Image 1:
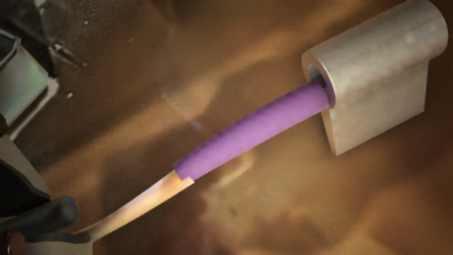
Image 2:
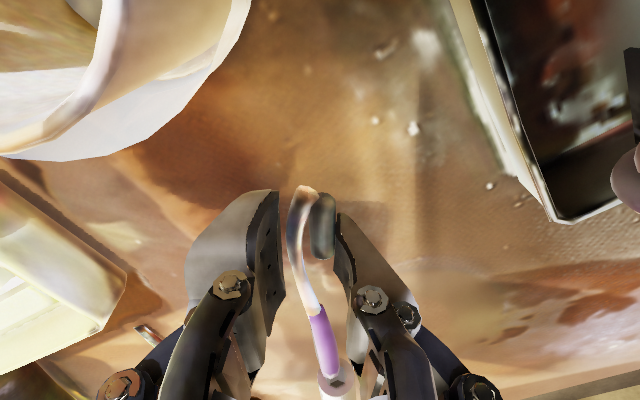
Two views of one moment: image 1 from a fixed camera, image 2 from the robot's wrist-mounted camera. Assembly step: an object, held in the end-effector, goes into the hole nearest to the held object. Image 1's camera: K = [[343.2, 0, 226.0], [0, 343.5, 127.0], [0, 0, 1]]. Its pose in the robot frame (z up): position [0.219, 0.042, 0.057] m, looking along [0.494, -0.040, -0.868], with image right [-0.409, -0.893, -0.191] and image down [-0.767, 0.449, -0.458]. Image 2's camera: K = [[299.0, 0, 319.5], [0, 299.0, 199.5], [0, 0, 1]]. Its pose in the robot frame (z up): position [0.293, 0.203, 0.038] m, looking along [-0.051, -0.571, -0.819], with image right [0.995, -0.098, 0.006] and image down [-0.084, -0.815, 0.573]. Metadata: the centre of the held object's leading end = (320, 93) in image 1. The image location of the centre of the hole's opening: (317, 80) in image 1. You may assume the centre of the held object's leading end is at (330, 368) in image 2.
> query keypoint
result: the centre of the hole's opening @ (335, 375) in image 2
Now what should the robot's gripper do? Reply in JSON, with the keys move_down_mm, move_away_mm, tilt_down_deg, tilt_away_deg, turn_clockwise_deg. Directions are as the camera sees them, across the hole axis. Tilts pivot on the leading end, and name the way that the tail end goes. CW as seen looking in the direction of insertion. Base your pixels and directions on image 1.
{"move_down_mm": -5.0, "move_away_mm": -2.2, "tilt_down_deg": -1, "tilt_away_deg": 0, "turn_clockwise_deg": 0}

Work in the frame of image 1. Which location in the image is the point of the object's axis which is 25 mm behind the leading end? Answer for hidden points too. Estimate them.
(263, 123)

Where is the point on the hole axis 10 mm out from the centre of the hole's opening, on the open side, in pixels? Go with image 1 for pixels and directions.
(294, 92)

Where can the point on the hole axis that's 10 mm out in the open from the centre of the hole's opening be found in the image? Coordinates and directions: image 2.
(334, 368)

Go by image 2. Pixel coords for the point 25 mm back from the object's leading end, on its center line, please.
(327, 348)

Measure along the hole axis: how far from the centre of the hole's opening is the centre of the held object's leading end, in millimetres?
0.7 mm

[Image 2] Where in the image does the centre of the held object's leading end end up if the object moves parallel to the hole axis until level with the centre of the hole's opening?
(330, 369)

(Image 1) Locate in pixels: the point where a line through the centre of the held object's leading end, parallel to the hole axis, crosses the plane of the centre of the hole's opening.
(321, 93)

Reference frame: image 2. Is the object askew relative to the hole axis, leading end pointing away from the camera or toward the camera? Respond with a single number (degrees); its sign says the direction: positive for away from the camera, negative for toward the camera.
-1

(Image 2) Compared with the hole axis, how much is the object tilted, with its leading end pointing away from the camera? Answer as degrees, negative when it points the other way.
-1
